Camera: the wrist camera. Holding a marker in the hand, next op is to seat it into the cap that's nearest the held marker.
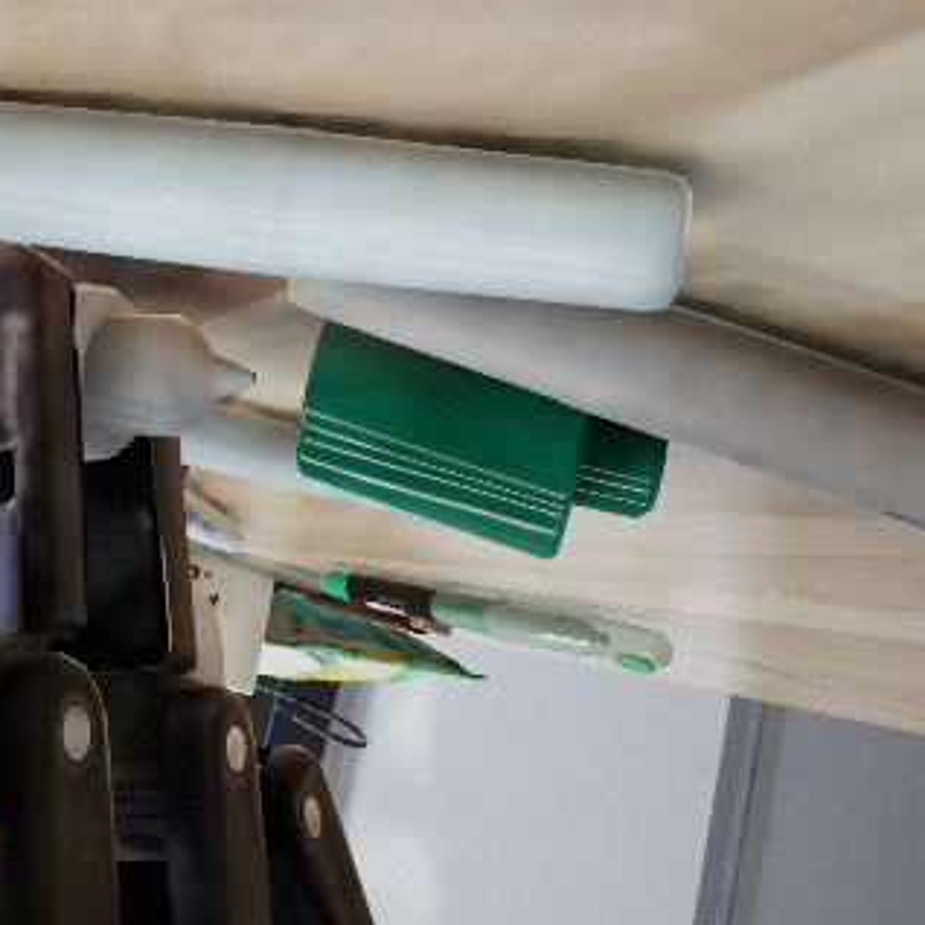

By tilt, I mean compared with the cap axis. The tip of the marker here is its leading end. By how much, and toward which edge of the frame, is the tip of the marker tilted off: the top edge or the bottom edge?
10° toward the top edge
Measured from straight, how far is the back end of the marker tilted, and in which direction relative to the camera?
14°, away from the camera
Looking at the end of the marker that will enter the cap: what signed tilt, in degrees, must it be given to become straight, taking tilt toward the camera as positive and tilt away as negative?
-14°
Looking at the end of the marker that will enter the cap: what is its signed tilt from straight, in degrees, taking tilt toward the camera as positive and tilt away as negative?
14°
